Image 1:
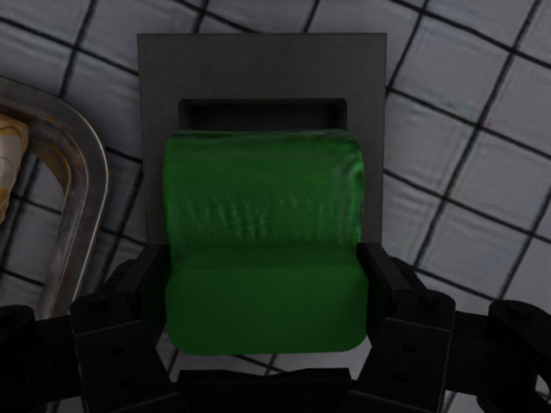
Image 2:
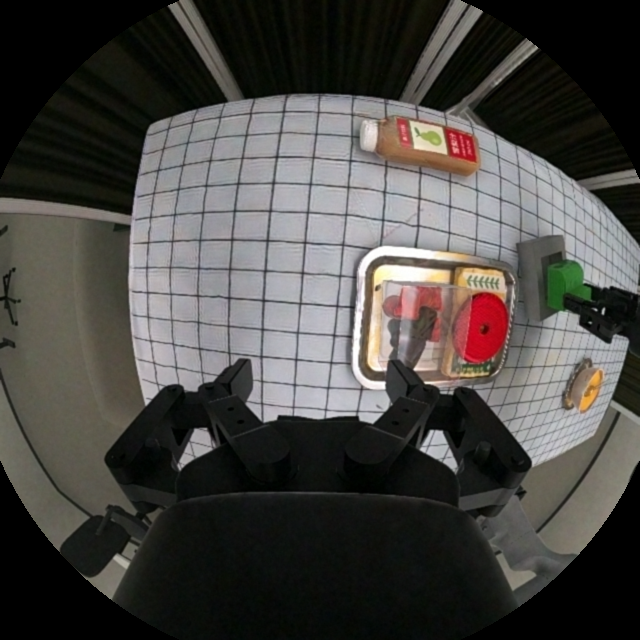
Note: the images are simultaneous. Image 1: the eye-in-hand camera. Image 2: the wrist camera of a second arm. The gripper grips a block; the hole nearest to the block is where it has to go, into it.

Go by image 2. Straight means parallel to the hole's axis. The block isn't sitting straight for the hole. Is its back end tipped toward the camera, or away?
Away

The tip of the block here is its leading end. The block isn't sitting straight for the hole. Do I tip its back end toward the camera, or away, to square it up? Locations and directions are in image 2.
Toward

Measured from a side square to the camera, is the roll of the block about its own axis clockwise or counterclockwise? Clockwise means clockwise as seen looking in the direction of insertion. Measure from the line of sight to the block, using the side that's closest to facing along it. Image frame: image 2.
counterclockwise

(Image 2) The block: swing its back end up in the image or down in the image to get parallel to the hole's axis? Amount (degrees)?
up, 7°

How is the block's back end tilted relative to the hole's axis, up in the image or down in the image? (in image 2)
down

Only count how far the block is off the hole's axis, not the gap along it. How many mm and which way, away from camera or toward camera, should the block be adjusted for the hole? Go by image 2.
2 mm toward the camera.

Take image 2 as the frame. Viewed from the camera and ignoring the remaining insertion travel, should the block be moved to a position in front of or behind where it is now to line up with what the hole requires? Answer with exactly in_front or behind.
in_front
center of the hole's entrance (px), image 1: (263,182)
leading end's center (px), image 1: (261,210)
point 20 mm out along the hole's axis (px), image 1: (262,187)
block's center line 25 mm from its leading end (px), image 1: (261,229)
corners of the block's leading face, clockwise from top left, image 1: (174,129), (344,128), (339,282), (184,285)
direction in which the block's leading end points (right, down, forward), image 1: [-0.03, -0.27, 0.96]
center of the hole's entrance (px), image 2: (554,274)
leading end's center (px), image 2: (557,281)
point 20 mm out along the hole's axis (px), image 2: (563,276)
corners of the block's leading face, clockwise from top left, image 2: (547,266), (566,258), (565,295), (546,306)
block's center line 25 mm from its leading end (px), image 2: (569,285)
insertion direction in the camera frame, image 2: [0.01, -0.22, 0.98]
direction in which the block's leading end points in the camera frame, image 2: [-0.05, -0.33, 0.94]
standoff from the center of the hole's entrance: 6 mm
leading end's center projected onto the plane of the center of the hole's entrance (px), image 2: (554,281)
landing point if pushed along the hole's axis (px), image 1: (261,207)

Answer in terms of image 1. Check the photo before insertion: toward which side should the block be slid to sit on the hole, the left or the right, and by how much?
The right, 1 mm
